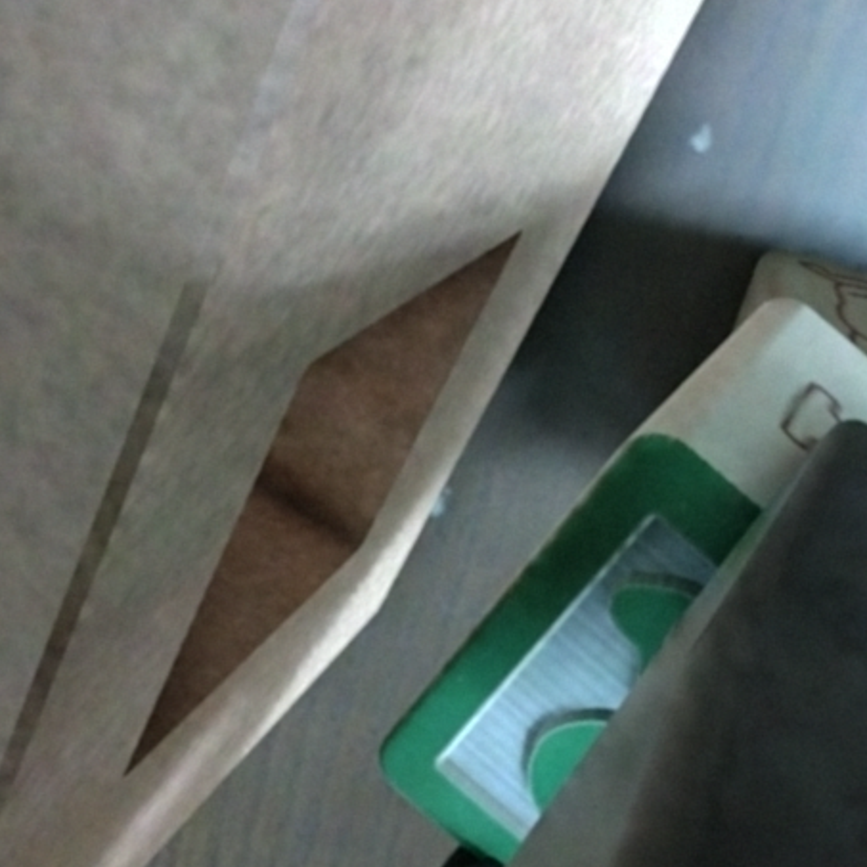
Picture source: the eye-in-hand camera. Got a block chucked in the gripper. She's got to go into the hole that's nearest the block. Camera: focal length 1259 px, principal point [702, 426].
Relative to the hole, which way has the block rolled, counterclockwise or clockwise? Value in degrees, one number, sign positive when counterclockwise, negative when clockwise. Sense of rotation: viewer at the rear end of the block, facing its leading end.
1.1

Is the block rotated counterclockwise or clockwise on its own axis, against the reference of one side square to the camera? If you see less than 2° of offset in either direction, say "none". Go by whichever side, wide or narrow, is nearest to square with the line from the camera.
Counterclockwise

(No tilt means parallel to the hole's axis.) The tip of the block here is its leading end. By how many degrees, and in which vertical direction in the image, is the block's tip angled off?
8.6° up

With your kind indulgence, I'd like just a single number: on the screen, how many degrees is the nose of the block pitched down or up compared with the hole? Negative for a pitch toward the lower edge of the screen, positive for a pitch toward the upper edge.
+8.6°
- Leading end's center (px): [588, 502]
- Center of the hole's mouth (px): [341, 479]
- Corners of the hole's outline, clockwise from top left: [306, 364], [525, 226], [361, 547], [119, 783]
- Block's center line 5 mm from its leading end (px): [646, 552]
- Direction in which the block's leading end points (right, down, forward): [-0.76, -0.65, 0.00]
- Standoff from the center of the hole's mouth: 14 mm
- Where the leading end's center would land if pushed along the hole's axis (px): [401, 385]
